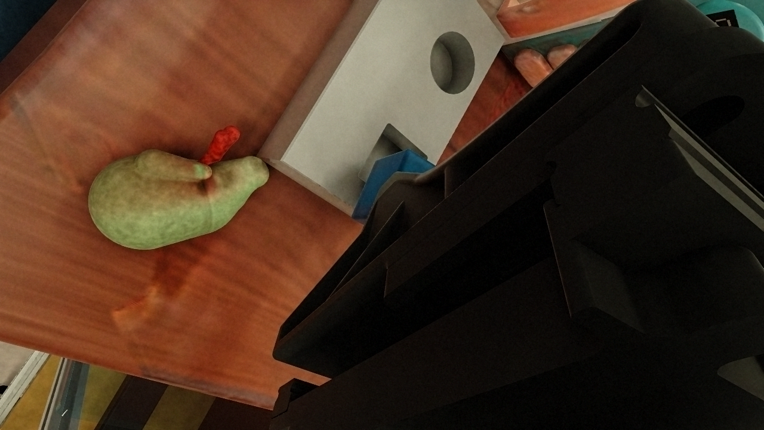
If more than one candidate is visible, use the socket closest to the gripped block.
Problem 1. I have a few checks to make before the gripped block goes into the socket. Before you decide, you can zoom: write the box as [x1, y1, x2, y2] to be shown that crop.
[250, 80, 510, 340]
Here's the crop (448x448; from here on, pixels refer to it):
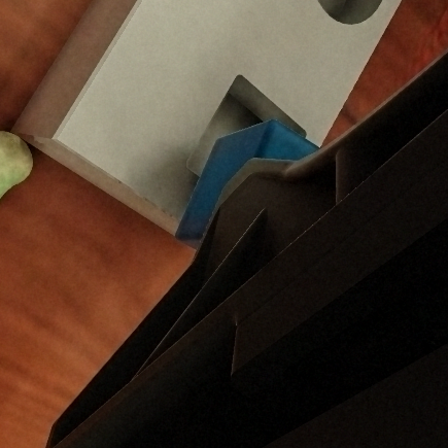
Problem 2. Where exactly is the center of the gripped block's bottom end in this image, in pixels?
(240, 212)
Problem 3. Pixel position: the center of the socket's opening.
(249, 148)
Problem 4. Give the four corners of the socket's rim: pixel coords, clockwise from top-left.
(238, 72), (308, 133), (259, 220), (184, 165)
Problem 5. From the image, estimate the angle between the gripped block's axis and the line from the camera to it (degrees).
28°
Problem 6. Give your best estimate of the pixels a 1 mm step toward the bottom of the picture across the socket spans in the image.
3.4
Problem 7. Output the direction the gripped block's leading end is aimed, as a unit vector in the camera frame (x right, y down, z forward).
[-0.45, 0.03, 0.89]
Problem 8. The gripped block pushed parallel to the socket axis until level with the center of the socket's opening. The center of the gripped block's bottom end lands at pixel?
(216, 205)
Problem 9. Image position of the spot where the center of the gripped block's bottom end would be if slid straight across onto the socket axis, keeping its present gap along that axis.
(274, 151)
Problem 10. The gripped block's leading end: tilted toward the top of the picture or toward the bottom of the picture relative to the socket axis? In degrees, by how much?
Down, 11°
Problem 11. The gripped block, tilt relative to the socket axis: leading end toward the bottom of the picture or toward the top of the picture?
Down
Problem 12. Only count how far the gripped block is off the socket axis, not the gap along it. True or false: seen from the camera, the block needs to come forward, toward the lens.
False
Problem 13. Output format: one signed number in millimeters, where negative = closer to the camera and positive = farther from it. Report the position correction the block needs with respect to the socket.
7.6
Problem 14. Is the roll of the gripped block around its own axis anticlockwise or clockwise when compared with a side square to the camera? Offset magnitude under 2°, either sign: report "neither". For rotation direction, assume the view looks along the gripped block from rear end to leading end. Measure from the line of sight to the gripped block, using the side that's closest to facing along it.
Clockwise
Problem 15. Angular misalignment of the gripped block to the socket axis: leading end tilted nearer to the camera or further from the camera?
Further
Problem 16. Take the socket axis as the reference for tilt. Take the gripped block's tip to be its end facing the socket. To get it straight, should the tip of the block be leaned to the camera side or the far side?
Lean it 7° to the camera side.
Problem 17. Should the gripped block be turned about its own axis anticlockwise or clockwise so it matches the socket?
Clockwise
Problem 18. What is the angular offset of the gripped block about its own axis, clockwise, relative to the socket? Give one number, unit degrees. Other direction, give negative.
-4
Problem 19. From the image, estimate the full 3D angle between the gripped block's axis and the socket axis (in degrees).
13°
